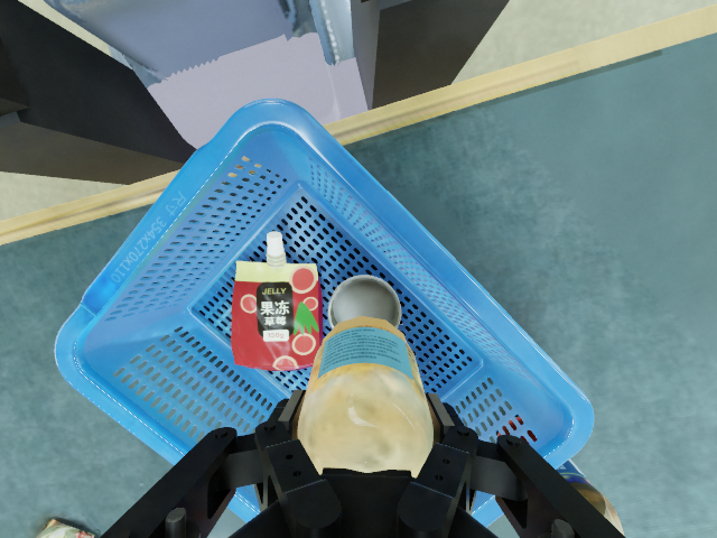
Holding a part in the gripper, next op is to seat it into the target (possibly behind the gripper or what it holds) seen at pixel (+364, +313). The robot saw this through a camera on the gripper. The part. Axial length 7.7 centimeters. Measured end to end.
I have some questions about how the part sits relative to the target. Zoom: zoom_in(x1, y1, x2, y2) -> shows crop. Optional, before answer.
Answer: zoom_in(210, 250, 470, 510)
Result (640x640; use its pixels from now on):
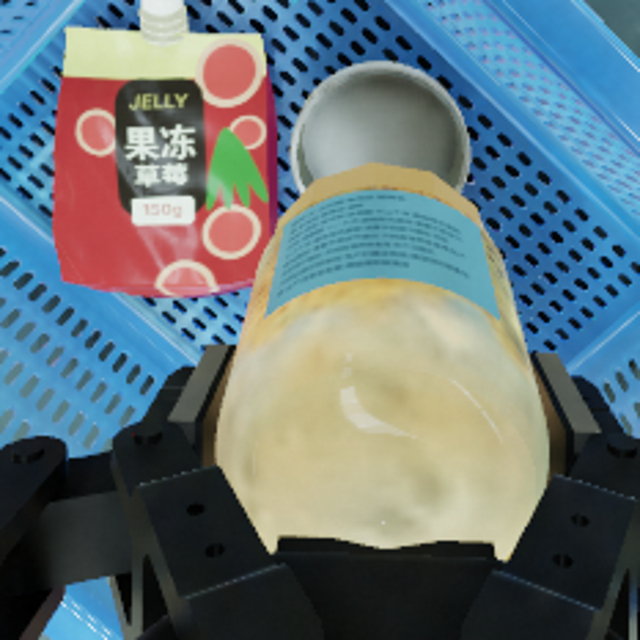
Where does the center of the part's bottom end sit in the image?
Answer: [381, 262]
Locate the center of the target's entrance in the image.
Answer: [380, 156]
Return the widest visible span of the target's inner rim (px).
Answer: 167
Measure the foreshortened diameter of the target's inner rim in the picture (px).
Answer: 158
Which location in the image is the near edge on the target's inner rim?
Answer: [379, 74]
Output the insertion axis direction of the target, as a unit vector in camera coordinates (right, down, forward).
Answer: [0.02, -0.19, 0.98]
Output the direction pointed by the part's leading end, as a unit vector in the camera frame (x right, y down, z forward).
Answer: [0.02, -0.32, 0.95]
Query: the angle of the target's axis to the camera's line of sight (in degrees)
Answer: 19
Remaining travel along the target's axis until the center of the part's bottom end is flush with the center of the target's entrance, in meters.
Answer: Unclear at this size: probably 0.0610 to 0.0910 m. A closer look would settle it.
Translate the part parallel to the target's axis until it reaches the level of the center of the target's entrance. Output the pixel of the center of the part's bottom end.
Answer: [380, 165]
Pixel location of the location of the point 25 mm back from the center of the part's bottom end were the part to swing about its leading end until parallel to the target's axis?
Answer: [381, 311]
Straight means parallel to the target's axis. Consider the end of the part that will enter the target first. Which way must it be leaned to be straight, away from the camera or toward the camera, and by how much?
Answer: Away from the camera, 8°
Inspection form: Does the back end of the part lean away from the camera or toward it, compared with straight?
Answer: The back end leans 8° away from the camera.
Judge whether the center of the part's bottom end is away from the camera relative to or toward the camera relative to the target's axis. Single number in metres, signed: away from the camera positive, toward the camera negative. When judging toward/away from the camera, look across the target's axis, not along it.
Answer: +0.0037
